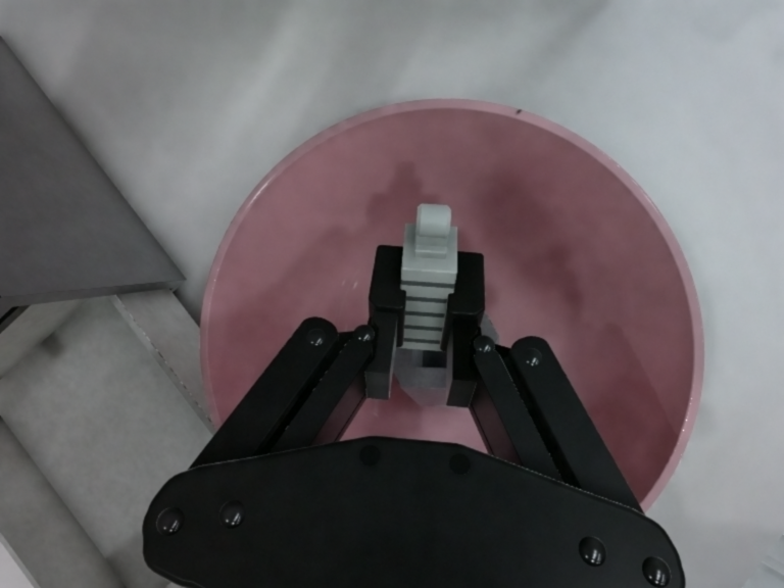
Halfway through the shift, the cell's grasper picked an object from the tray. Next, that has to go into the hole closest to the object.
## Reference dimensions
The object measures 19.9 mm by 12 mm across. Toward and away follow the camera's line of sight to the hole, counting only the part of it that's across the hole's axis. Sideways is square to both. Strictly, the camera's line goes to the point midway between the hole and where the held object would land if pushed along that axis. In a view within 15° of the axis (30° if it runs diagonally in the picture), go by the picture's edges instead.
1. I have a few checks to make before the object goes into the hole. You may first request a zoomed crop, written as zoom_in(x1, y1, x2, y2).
zoom_in(260, 160, 540, 440)
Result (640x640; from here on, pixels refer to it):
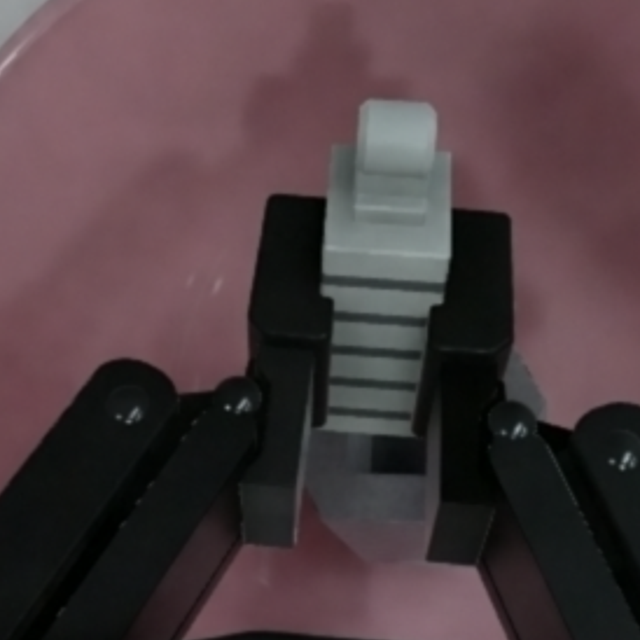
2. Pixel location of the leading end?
(371, 360)
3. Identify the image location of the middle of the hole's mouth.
(399, 396)
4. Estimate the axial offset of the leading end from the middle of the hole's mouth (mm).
28
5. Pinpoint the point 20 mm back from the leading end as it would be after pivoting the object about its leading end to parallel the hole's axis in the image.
(345, 306)
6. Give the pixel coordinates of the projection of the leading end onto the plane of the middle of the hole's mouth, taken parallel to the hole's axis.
(397, 416)
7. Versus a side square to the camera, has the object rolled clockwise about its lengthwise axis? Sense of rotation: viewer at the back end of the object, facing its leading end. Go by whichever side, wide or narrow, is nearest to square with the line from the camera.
no
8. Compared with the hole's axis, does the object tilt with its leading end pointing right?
no
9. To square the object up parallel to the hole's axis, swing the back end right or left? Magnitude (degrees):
17.3° left
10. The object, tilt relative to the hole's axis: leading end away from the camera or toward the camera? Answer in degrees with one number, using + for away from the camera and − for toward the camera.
-13.5
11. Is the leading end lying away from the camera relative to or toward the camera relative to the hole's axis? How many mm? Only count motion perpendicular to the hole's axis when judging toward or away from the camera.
2 mm toward
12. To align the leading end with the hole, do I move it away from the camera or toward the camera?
away
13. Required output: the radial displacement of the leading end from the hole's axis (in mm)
3
